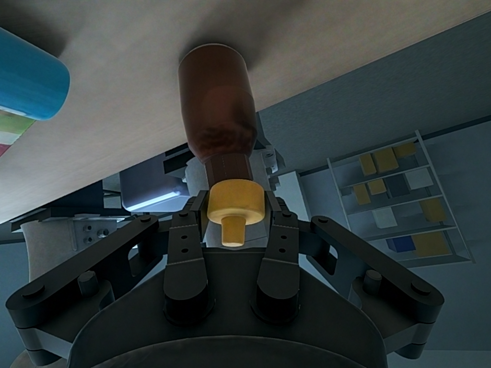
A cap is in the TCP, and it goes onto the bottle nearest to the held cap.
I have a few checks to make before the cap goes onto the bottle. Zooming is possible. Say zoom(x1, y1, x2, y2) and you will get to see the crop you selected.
zoom(190, 160, 290, 260)
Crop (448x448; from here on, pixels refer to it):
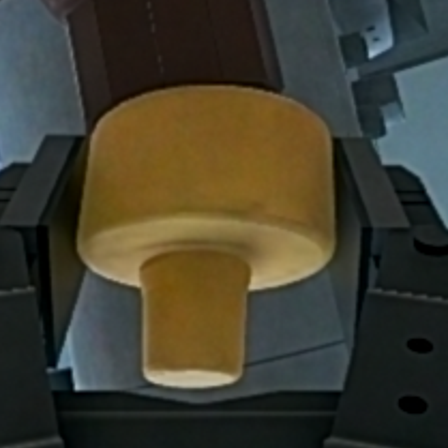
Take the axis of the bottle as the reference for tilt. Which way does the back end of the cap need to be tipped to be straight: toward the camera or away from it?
The back end needs to be tipped away from the camera.
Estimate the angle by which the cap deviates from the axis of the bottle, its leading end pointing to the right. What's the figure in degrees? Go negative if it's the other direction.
+11
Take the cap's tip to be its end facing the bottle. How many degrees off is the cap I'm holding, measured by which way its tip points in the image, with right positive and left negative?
11°
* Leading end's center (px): (211,138)
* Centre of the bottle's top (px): (184,110)
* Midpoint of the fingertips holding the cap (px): (208,200)
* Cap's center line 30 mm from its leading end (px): (210,314)
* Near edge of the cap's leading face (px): (208,81)
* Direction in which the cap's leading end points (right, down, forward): [-0.01, -0.89, 0.45]
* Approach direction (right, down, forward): [-0.21, -0.95, 0.22]
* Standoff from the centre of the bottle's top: 6 mm
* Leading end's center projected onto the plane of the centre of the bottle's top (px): (204,103)
